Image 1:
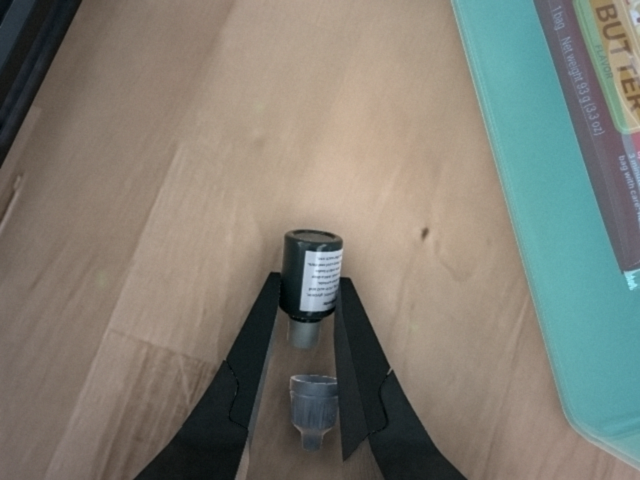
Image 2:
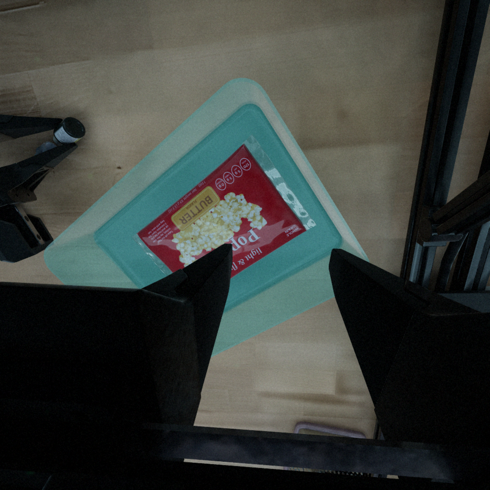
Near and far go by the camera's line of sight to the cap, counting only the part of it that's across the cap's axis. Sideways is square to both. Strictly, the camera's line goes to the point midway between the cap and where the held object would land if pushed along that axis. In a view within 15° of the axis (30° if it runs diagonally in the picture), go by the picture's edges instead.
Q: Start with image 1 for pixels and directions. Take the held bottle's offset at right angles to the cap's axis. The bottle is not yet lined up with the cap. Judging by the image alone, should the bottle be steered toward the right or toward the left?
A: Toward the right

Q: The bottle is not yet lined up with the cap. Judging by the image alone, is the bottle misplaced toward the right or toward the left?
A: Toward the left

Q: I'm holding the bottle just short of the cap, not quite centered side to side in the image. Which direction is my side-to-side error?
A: Leftward.

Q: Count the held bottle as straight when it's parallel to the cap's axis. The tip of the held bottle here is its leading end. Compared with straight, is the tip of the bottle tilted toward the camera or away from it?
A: The tip is tilted 22° away from the camera.

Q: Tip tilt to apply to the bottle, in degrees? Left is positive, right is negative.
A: -2°

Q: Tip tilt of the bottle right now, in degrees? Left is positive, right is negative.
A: +2°

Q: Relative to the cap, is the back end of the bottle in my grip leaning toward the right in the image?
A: Yes
